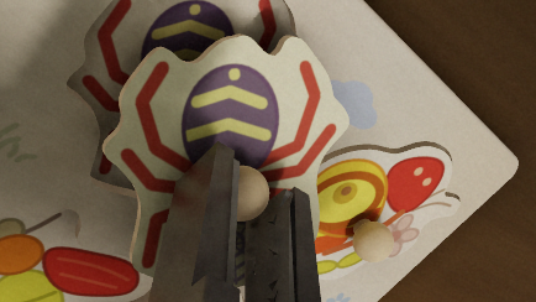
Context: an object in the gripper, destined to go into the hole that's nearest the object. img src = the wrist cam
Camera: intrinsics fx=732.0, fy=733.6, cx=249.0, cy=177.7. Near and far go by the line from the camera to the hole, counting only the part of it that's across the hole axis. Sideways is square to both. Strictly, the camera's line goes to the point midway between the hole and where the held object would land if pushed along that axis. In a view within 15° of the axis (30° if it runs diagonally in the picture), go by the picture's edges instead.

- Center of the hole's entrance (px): (192, 97)
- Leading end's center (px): (229, 162)
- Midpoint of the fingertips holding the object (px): (242, 191)
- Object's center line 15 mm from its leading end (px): (250, 181)
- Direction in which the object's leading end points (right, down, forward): [-0.33, -0.29, 0.90]
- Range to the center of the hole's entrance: 18.2 cm
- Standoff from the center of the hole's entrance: 0.017 m
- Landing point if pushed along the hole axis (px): (207, 123)
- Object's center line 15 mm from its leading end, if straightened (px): (251, 201)

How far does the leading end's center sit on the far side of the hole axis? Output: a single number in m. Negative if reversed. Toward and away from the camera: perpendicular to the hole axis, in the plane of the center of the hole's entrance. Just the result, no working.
0.009

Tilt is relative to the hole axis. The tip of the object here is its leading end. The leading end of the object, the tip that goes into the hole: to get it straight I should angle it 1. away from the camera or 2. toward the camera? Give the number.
2

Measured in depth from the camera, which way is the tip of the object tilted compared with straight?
Away from the camera
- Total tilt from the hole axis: 20 degrees
